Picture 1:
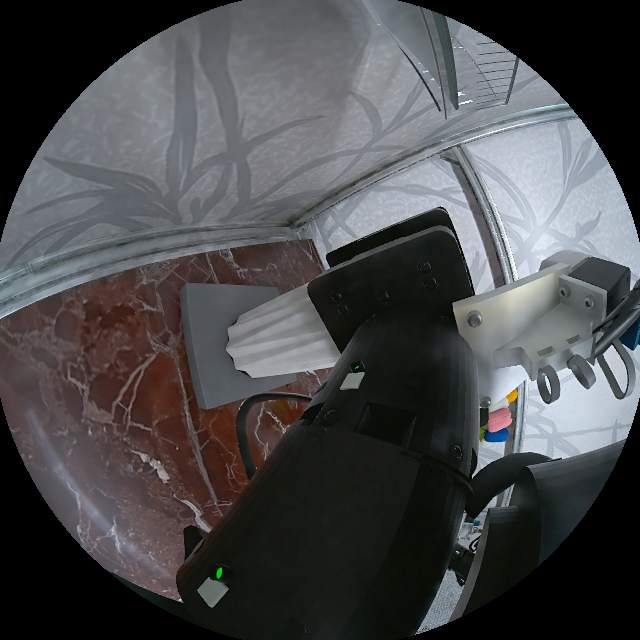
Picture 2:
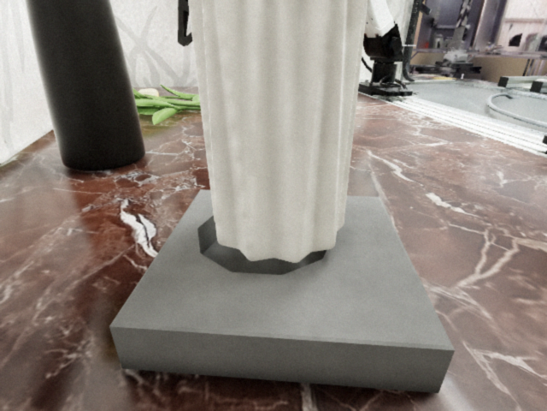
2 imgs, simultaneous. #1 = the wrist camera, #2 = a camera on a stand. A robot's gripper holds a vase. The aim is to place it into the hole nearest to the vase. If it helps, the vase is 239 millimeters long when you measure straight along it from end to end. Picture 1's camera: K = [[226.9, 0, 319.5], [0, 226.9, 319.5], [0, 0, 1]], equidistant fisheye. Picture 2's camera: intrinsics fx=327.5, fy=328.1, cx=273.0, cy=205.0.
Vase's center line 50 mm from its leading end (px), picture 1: (277, 338)
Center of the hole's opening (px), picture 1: (256, 345)
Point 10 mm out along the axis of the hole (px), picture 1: (260, 344)
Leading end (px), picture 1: (252, 345)
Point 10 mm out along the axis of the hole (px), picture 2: (264, 218)
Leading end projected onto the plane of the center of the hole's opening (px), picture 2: (277, 232)
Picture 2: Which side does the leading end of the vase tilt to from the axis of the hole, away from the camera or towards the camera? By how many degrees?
Away, 1°
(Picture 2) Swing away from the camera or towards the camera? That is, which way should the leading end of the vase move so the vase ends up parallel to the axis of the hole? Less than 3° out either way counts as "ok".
ok
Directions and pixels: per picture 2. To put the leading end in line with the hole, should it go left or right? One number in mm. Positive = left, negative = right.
8.6
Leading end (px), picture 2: (278, 226)
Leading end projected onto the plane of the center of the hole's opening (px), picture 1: (250, 346)
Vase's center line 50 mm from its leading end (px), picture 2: (277, 151)
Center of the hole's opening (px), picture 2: (264, 231)
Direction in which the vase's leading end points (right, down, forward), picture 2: [0.01, 0.88, 0.47]
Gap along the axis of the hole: 4.5 mm
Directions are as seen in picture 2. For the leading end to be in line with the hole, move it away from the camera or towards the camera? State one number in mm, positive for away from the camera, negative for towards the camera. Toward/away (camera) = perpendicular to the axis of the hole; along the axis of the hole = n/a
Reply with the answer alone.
0.4
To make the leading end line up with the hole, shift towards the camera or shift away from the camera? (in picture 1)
Away
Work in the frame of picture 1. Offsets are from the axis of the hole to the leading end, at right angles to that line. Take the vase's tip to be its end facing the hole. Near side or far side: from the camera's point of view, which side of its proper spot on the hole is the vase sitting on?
Near side
